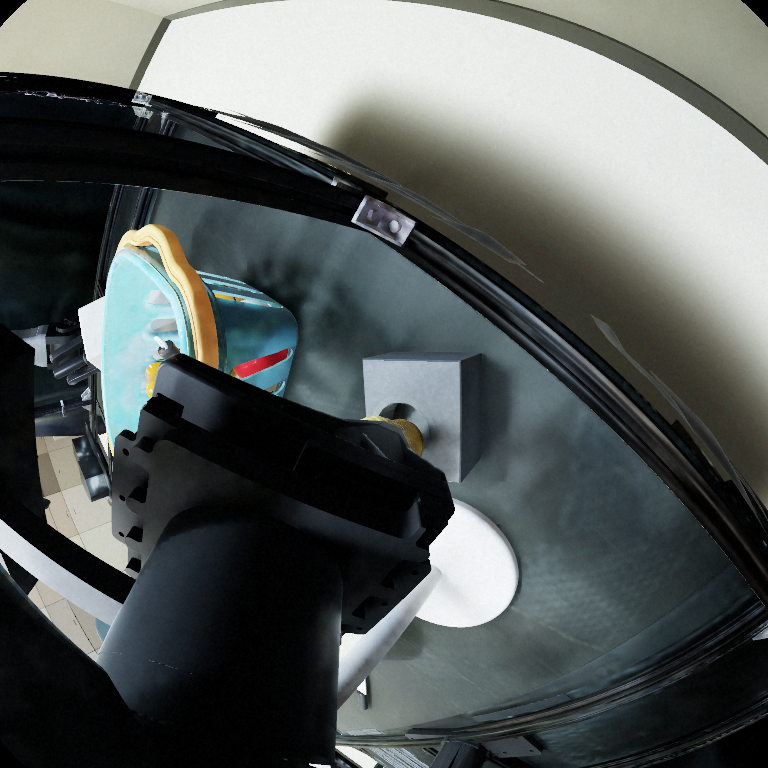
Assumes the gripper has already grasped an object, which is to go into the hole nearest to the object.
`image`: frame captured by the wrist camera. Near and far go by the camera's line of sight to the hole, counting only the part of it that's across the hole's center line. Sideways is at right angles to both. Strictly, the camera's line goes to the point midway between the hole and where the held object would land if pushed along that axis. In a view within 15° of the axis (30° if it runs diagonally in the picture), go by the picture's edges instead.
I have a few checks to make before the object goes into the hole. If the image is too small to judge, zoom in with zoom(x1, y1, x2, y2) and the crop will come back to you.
zoom(360, 400, 480, 520)
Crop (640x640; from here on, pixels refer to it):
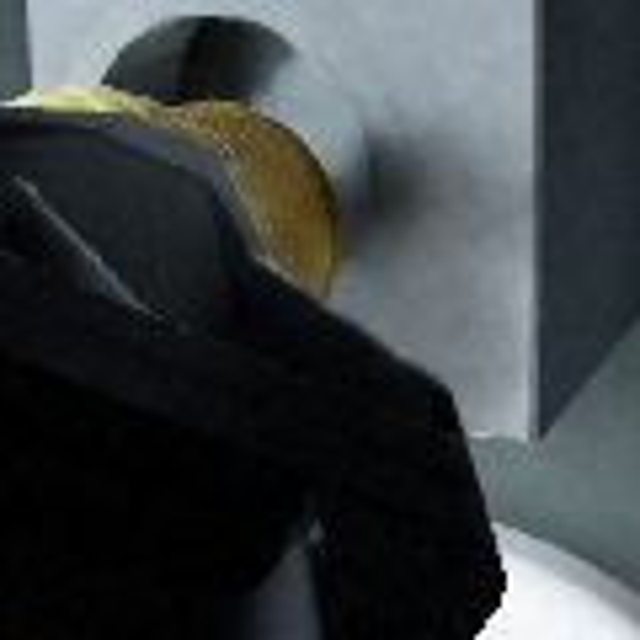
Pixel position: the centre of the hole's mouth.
(224,170)
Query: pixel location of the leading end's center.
(255,219)
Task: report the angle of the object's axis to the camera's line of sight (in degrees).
41°
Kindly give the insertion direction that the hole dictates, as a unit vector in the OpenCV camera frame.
[0.52, -0.18, 0.84]
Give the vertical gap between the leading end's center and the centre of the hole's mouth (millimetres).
2.6 mm
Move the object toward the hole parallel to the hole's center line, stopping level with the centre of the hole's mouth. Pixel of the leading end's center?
(265,212)
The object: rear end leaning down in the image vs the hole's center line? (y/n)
no
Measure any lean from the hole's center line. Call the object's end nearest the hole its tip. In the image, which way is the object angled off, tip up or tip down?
Tip down
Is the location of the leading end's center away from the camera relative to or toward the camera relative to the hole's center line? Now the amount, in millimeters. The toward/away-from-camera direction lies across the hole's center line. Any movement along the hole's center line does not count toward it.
toward, 1.7 mm
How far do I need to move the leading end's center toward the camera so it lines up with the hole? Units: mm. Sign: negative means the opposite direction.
-1.7
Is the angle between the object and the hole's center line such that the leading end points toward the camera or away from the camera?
toward
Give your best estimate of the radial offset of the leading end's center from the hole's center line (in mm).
6.9 mm
